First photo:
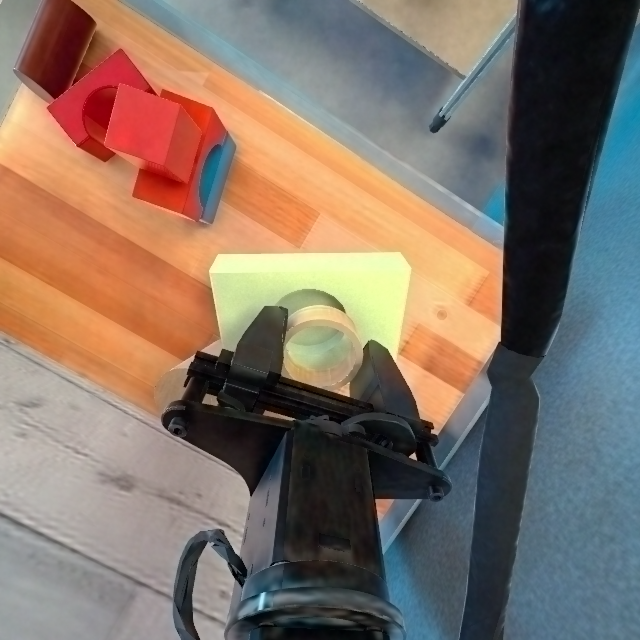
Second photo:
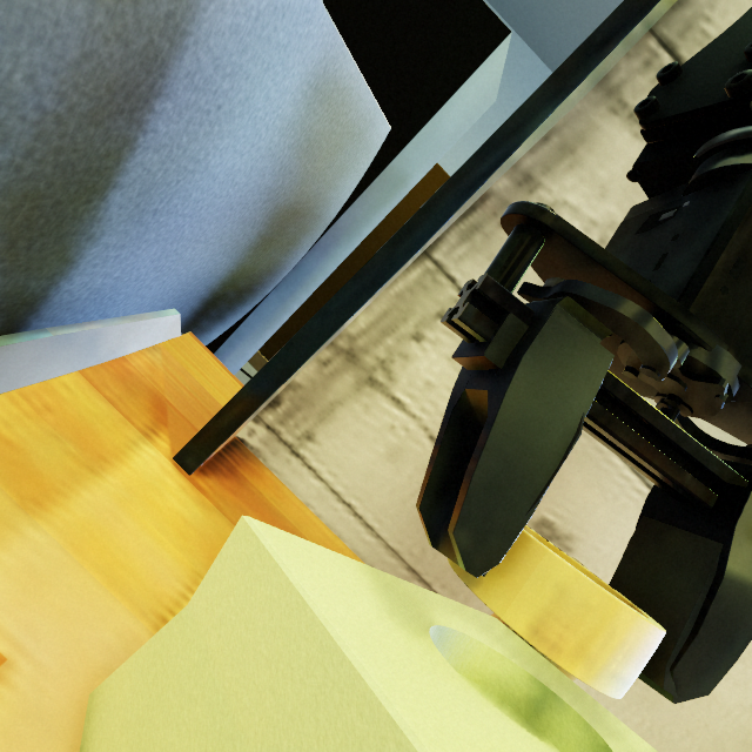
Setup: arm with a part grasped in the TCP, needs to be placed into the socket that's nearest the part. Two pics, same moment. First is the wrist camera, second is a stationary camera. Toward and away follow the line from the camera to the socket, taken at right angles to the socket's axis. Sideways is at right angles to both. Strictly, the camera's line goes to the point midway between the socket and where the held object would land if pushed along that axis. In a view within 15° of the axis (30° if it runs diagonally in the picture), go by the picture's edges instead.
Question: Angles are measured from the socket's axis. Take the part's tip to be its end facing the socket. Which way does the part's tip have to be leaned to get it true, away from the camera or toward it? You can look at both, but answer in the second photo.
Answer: Toward

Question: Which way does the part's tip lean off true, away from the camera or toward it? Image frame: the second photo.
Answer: Away

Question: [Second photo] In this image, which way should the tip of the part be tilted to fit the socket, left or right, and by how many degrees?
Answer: Right, 6 degrees

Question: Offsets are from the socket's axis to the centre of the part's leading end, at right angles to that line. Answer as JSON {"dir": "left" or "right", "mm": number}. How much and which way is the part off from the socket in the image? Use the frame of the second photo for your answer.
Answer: {"dir": "left", "mm": 4}

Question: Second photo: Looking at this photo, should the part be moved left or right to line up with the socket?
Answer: It should be moved right.

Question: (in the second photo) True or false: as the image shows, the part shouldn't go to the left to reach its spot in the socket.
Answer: True

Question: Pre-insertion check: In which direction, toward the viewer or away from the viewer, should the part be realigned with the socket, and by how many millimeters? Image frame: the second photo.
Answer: Away from the viewer, 3 mm

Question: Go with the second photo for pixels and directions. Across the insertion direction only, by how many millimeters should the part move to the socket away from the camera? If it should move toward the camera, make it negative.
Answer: +3 mm

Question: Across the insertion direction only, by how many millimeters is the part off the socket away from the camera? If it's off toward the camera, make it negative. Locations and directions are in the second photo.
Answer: -3 mm
